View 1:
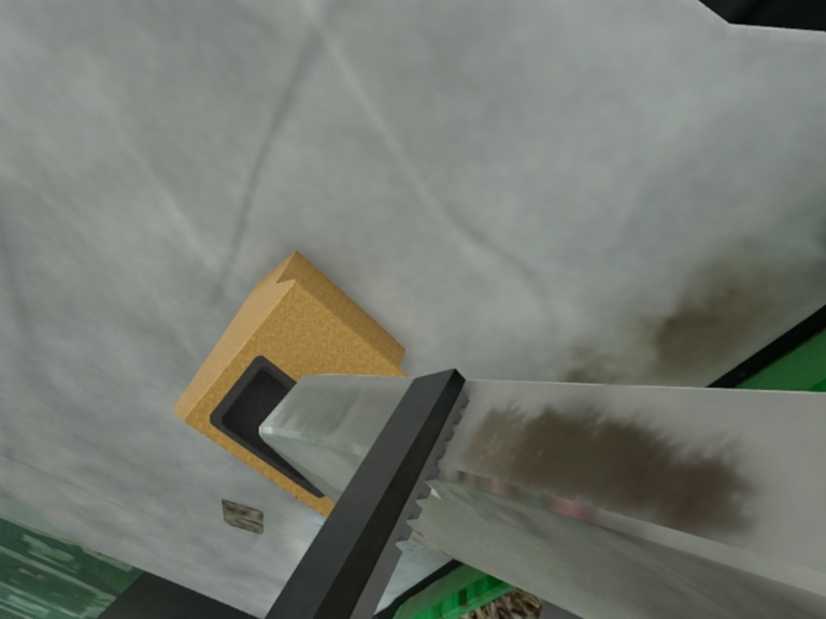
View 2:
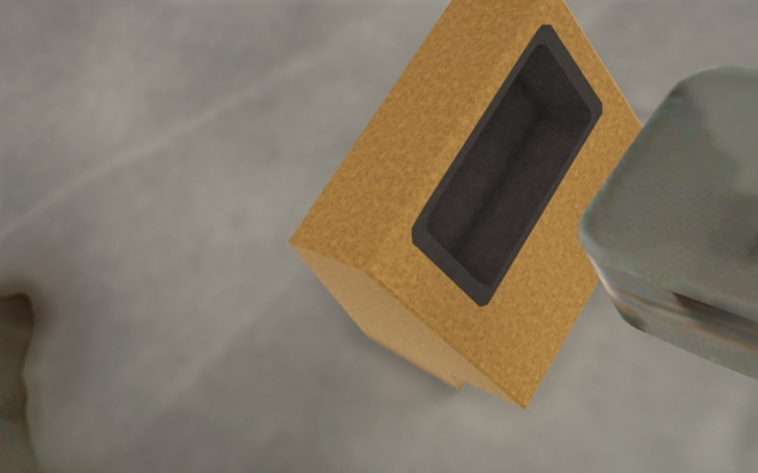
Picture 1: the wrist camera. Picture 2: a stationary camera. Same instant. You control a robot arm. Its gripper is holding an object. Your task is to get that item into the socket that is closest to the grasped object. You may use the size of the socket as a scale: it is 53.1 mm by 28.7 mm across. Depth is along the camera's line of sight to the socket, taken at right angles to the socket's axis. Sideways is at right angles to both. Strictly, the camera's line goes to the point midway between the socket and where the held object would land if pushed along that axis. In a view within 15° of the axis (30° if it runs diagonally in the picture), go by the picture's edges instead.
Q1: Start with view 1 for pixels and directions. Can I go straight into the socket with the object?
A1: No. Tilt the object's rear end 4° down in the image, pivoting on its leading end. Twist it 6° counterclockwise, as seen from its rear end. Then slide it straight in.
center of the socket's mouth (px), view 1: (291, 428)
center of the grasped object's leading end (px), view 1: (320, 443)
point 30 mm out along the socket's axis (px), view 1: (316, 440)
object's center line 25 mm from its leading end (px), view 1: (352, 452)
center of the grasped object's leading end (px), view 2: (642, 187)
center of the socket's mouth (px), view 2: (514, 166)
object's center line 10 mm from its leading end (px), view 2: (688, 198)
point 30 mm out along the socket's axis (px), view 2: (622, 185)
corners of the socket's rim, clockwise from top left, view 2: (541, 37), (593, 115), (488, 291), (421, 225)
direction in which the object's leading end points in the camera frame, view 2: [-0.64, -0.25, 0.72]
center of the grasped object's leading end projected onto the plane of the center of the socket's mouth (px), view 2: (514, 165)
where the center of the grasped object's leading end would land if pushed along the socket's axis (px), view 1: (290, 429)

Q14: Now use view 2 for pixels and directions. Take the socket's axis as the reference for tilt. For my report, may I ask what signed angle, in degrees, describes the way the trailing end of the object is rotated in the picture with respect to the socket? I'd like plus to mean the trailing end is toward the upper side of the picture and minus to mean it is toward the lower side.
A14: -3°
